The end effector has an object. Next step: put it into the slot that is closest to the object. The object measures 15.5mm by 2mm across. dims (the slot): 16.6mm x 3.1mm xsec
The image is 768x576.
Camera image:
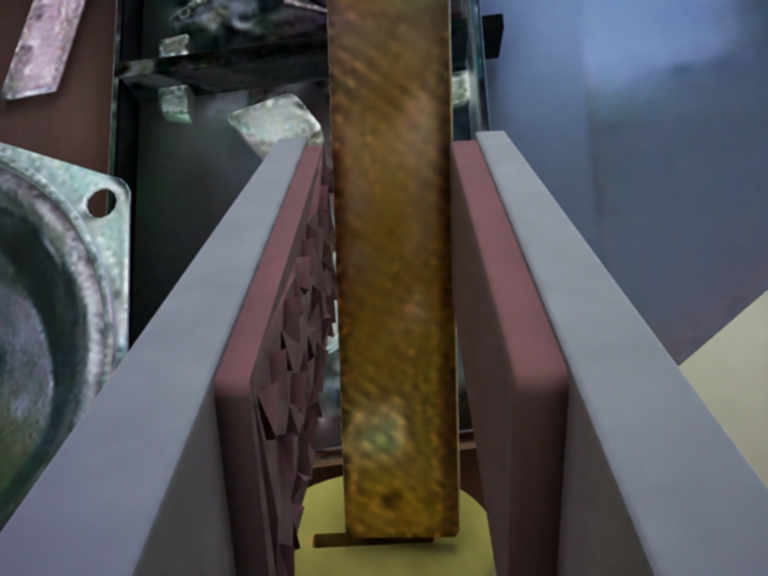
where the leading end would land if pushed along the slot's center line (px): (401, 544)
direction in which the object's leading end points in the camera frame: [0.03, 0.97, 0.23]
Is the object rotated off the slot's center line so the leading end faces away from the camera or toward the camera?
toward
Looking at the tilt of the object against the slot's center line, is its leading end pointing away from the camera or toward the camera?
toward
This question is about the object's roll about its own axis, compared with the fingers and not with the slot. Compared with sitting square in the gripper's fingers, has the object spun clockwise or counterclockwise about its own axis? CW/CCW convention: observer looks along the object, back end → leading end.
clockwise
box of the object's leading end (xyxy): [344, 530, 458, 547]
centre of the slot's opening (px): (373, 538)
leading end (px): (401, 538)
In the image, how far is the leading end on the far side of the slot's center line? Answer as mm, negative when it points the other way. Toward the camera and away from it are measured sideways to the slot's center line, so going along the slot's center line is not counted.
-2
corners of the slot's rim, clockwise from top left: (313, 534), (433, 528), (434, 542), (311, 548)
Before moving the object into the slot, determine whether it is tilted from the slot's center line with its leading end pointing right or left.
left
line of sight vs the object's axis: 59°
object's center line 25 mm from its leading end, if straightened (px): (389, 369)
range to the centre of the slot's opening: 11.5 cm
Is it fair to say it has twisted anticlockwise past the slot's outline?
No
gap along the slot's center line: 1 mm
